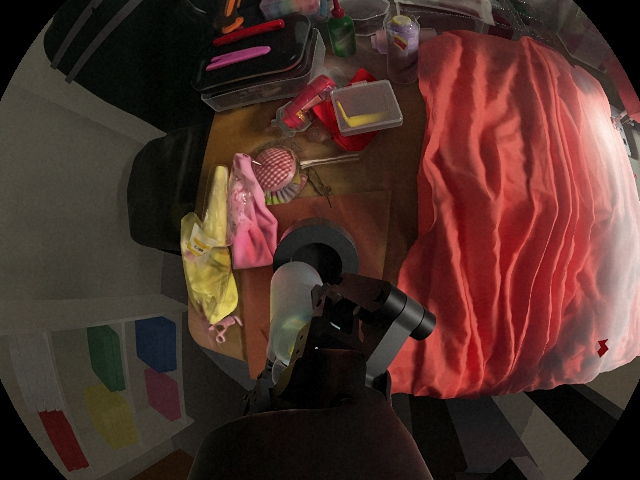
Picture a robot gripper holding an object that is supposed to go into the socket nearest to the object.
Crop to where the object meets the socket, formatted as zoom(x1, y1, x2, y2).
zoom(240, 180, 380, 320)
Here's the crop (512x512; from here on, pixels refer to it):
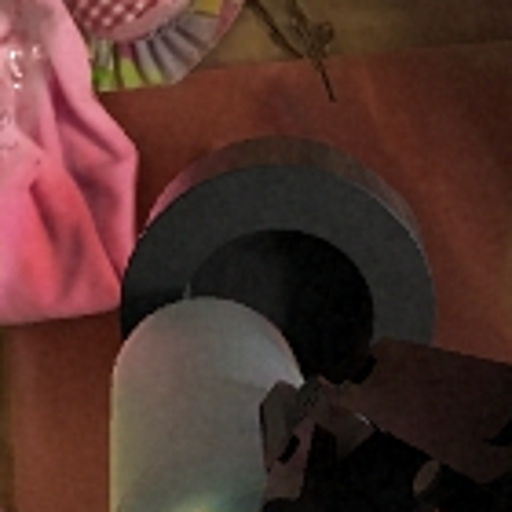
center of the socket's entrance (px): (277, 321)
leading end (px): (204, 380)
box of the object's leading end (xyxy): [116, 296, 290, 457]
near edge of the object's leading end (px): (209, 296)
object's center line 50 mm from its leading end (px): (219, 458)

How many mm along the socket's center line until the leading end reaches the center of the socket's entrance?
Hard to tell at this size: about 0 to 16 mm. A closer look would help.
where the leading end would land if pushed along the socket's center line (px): (207, 361)

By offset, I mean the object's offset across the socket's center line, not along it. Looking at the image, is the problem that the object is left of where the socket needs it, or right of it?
It's left of it.

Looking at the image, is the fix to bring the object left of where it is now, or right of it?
The fix is to bring it right.

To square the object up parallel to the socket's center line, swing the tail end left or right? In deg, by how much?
left, 8 degrees

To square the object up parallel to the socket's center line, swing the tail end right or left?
left

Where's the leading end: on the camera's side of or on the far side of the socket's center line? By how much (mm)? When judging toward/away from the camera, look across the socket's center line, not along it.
far side, 15 mm

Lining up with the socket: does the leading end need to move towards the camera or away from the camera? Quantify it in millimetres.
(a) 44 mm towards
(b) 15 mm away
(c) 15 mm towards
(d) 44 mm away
c

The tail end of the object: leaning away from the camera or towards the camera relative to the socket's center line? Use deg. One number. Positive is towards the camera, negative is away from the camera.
+5
